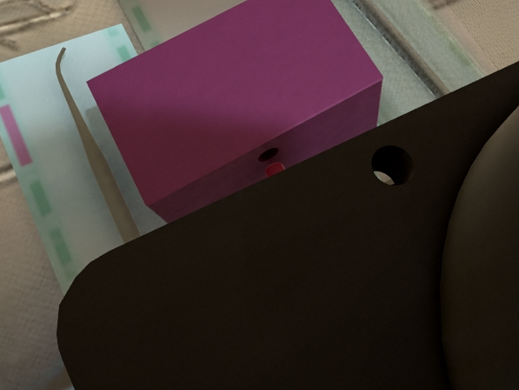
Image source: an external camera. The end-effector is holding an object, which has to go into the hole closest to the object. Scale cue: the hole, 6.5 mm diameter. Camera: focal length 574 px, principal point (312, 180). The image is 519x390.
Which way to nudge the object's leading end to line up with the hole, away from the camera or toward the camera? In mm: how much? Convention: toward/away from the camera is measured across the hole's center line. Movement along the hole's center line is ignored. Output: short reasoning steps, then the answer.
Leading end at (272, 166), hole at (268, 154)
Gap along the axis ≈ 1.6 mm
Pushed straight in, it lands at (269, 162)
Its miss has a component of 7.1 px away from the camera
Scale that way ≈ 1.35 px/mm
Offset = 7.1 / 1.35 = 5.3 mm
Final answer: Toward, 5.3 mm
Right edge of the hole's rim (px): (278, 148)
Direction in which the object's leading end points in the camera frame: [-0.50, -0.81, 0.29]
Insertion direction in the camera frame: [-0.49, -0.82, 0.30]
